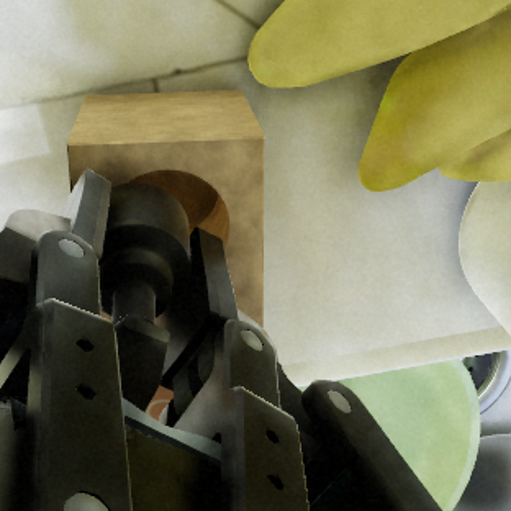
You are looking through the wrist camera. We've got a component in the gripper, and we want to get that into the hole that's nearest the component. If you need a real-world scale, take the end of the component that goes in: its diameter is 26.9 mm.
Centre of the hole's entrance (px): x=167, y=227
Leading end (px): x=136, y=229
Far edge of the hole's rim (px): x=166, y=283
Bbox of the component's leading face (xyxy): [83, 181, 189, 274]
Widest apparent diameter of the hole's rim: 125 px
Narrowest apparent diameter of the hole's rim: 113 px
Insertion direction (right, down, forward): [0.00, -0.30, 0.95]
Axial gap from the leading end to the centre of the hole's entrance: 2 mm
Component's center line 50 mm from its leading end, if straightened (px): x=128, y=342
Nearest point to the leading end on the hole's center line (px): x=167, y=231
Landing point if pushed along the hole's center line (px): x=136, y=225
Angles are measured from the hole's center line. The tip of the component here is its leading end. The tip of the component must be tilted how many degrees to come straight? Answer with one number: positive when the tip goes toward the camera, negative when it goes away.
-3°
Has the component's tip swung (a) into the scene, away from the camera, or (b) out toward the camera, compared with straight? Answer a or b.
b
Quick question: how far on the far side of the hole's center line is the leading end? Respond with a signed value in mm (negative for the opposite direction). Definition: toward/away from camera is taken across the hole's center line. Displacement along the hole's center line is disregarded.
-1
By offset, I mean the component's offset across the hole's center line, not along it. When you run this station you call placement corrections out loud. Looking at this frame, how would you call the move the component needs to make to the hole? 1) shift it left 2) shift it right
2
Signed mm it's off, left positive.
8 mm
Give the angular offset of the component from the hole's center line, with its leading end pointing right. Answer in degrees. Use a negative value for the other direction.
0
